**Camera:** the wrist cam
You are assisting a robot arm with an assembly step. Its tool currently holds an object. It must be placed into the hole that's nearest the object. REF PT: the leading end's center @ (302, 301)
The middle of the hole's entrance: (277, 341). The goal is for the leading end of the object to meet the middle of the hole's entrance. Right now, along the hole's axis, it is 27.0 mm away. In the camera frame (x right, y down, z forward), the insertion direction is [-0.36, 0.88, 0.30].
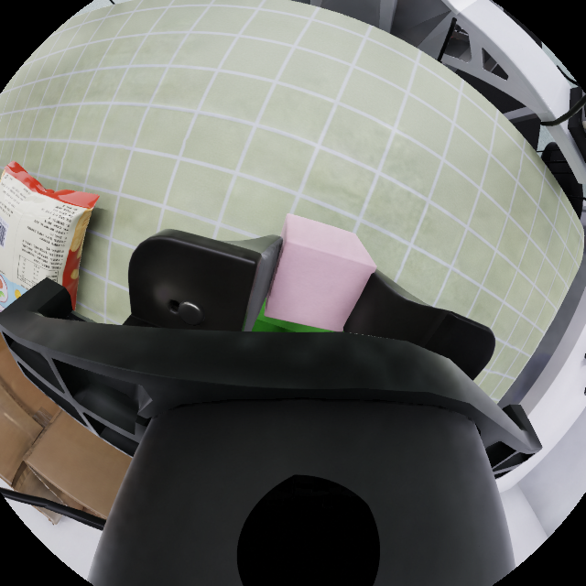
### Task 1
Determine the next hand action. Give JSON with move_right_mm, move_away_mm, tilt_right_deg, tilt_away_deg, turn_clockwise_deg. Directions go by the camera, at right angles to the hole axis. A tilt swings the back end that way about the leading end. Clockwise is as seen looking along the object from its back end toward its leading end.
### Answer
{"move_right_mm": -3.6, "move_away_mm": 2.8, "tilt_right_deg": 1, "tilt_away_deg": 15, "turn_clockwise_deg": 5}
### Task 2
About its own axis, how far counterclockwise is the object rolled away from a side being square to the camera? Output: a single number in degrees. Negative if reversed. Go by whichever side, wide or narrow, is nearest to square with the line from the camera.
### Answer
15
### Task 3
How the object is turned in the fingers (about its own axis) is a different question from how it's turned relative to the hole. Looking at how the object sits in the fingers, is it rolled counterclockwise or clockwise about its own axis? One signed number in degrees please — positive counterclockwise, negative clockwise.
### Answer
6
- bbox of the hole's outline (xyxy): [238, 316, 312, 371]
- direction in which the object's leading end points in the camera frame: [-0.28, 0.79, 0.54]
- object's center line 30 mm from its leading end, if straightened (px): (326, 242)
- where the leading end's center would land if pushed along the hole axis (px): (283, 346)
